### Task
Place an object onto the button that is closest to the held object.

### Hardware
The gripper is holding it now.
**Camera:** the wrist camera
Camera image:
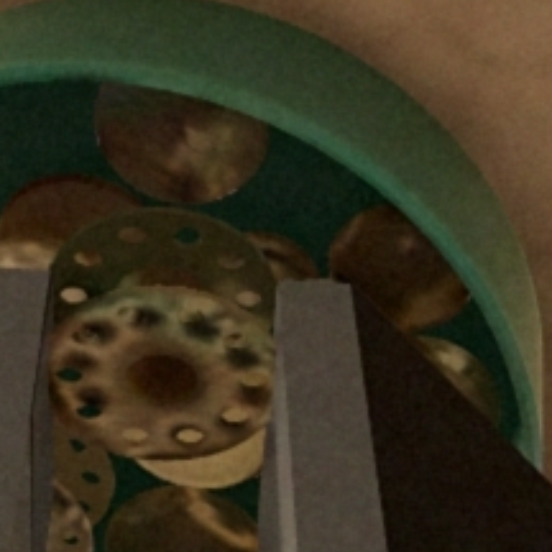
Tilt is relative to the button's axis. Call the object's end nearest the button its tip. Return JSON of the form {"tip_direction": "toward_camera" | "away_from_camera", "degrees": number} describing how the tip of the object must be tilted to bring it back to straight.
{"tip_direction": "away_from_camera", "degrees": 5}
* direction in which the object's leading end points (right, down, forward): [0.05, -0.63, 0.77]
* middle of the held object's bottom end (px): (160, 293)
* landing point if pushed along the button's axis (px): (209, 168)
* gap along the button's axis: 23.4 mm
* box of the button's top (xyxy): [92, 49, 266, 207]
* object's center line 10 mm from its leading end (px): (157, 373)
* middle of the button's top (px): (177, 131)

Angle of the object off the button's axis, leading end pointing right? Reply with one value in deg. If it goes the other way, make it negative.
-13

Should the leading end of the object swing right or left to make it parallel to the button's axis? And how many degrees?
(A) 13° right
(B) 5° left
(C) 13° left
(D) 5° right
A
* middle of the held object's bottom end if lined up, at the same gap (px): (124, 252)
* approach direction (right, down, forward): [0.23, -0.50, 0.84]
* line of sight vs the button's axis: 30°
